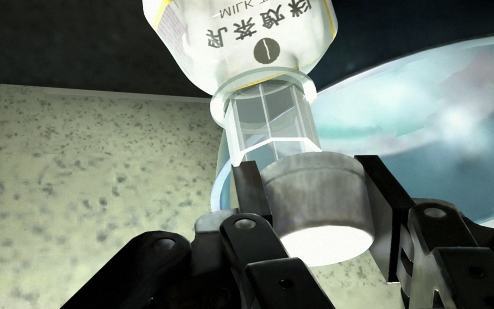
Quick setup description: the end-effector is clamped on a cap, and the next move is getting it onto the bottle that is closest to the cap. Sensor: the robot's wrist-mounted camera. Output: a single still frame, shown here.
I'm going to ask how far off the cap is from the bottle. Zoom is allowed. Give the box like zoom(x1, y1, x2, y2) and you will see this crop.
zoom(190, 69, 430, 309)
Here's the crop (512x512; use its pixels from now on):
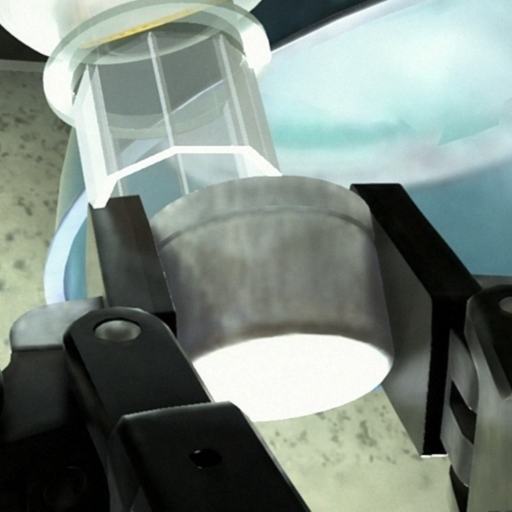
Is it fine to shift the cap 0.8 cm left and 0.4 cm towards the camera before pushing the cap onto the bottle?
Not yet. Swing the cap's back end 4.9° right, pivoting on its leading end. Then make that move, and guide it straight on.
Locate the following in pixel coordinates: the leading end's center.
(254, 231)
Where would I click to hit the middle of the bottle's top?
(185, 196)
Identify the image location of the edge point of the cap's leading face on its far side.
(262, 277)
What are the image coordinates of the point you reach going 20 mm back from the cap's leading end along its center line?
(274, 368)
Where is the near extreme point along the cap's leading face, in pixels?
(244, 175)
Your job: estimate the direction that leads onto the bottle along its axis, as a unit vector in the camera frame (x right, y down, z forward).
[-0.16, -0.85, 0.50]
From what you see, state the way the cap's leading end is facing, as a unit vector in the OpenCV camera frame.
[-0.08, -0.87, 0.49]
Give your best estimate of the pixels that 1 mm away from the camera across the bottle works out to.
3.5
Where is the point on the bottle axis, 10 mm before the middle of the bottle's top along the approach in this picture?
(199, 260)
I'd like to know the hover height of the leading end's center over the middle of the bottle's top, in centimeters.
0.6 cm
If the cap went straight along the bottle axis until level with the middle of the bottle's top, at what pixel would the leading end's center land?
(245, 195)
